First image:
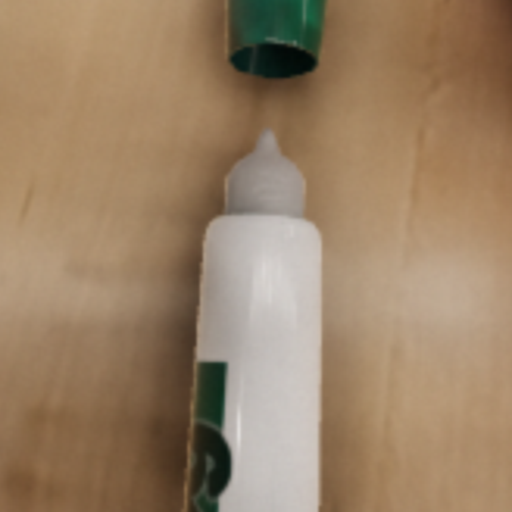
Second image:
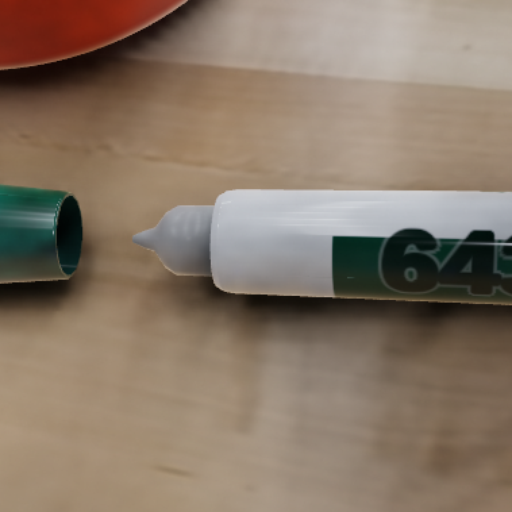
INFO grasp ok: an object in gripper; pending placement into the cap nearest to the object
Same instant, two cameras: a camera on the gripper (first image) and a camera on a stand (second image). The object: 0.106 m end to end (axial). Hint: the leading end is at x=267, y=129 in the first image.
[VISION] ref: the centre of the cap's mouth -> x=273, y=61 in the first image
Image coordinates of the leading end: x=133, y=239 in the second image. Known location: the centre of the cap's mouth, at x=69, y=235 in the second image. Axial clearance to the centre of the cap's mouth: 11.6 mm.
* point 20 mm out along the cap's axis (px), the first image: x=268, y=181
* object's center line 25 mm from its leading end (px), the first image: x=260, y=293
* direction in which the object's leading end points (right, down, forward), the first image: [0.05, -0.93, 0.36]
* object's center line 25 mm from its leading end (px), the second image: x=278, y=242
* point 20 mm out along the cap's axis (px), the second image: x=181, y=238
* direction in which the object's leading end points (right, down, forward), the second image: [-0.96, -0.03, 0.29]
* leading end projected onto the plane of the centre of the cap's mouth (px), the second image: x=69, y=237
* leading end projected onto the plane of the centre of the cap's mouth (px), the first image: x=270, y=61
